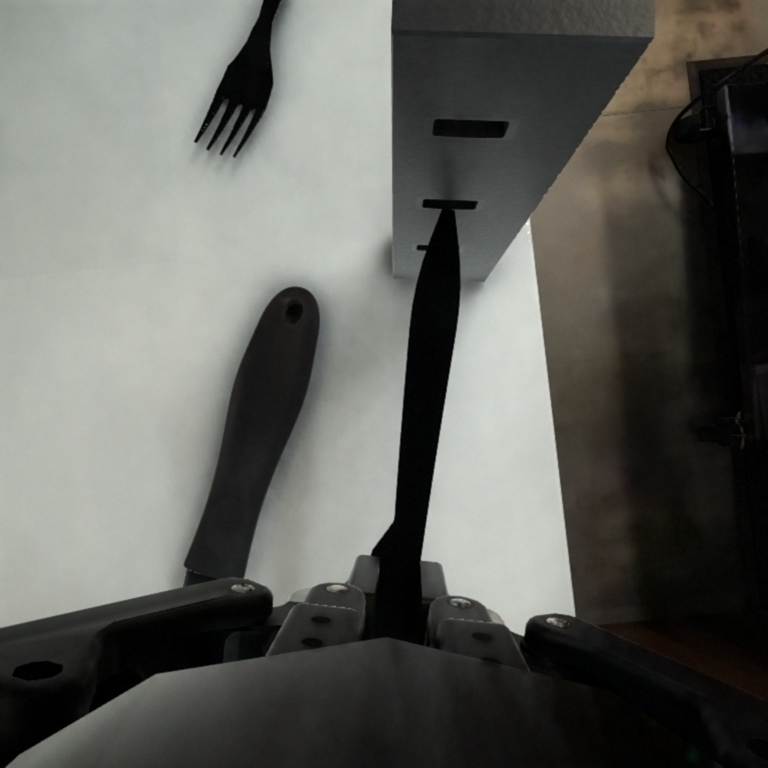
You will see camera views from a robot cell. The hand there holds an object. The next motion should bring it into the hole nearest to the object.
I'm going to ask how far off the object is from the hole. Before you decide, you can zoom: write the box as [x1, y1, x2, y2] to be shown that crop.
[340, 170, 510, 340]
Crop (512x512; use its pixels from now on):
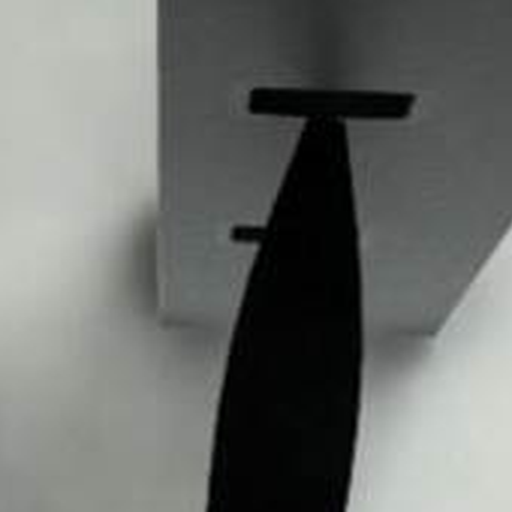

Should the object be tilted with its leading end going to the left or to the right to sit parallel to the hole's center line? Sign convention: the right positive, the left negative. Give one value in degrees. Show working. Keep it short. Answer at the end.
Leading end at [325, 120]
30 mm back along its center line: [289, 435]
If it were straight, that would be at [314, 437]
The difference has a component of 24.9 px to the left
At about 10.77 px/mm, that's 24.9 / 10.77 = 2.3 mm
Its back end leans asin(2.3 / 30) = 4° that way, so its leading end points to the right
Answer: -4

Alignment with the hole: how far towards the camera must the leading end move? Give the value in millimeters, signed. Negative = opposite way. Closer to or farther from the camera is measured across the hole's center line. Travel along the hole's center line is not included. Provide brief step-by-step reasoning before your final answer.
Leading end at [325, 120], hole at [330, 104]
Gap along the axis ≈ 1.4 mm
Pushed straight in, it lands at [326, 106]
Its miss has a component of 2.0 px further from the camera
Scale that way ≈ 3.66 px/mm
Offset = 2.0 / 3.66 = 0.5 mm
Answer: 0.5

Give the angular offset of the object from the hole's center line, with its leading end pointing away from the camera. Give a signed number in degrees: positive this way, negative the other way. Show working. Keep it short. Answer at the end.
Leading end at [325, 120]
30 mm back along its center line: [289, 435]
If it were straight, that would be at [314, 437]
The difference has a component of 0.6 px nearer to the camera
At about 1.76 px/mm, that's 0.6 / 1.76 = 0.3 mm
Its back end leans asin(0.3 / 30) = 1° that way, so its leading end points further from the camera
Answer: 1
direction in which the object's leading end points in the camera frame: [0.12, -0.99, 0.05]
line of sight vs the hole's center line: 71°
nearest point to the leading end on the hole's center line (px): [329, 118]
